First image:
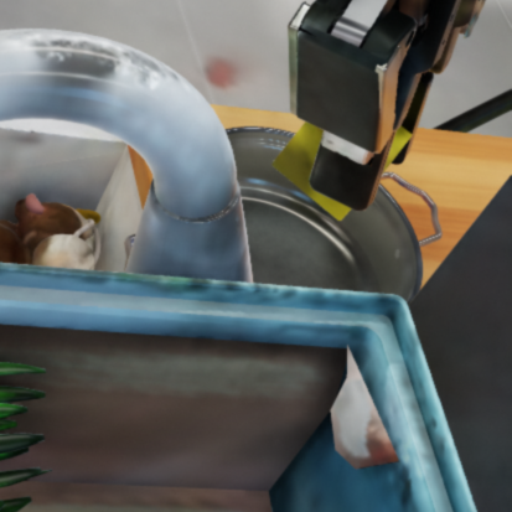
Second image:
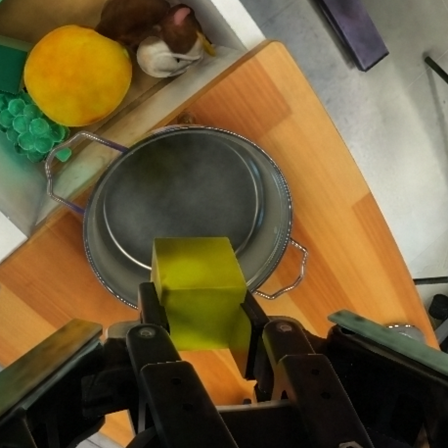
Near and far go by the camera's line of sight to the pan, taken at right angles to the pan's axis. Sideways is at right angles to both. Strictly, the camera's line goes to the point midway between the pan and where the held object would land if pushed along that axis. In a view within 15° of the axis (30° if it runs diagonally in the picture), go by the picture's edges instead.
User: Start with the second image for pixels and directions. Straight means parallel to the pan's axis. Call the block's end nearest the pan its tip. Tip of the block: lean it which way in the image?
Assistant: Left
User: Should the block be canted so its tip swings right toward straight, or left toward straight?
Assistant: Left
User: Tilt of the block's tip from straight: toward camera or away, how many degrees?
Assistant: Toward, 6.9°
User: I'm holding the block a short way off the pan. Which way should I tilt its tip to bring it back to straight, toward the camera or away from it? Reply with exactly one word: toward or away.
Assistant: away
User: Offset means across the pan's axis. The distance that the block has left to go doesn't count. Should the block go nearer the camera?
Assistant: No
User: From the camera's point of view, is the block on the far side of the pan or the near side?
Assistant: The near side
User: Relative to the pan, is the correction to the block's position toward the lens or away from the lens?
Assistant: Away from the lens
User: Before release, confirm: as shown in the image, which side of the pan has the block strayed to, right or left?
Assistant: Left
